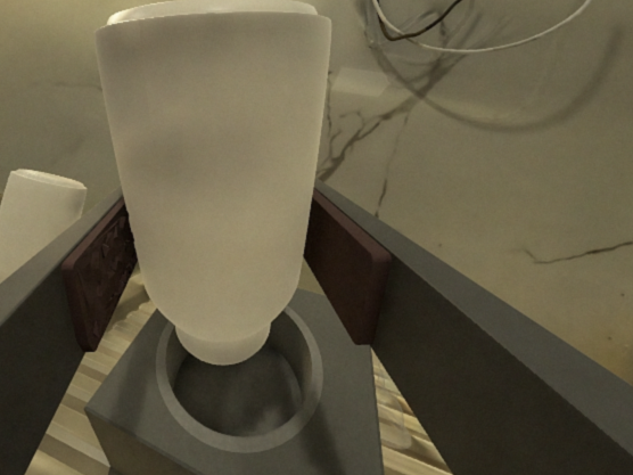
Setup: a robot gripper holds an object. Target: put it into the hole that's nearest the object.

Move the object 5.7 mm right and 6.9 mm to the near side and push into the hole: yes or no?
Yes. It's already straight, so go ahead.
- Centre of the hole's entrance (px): [237, 348]
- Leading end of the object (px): [222, 320]
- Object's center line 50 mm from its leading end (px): [218, 210]
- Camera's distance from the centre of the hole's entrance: 11.8 cm
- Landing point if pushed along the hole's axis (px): [222, 331]
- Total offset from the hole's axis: 9.0 mm
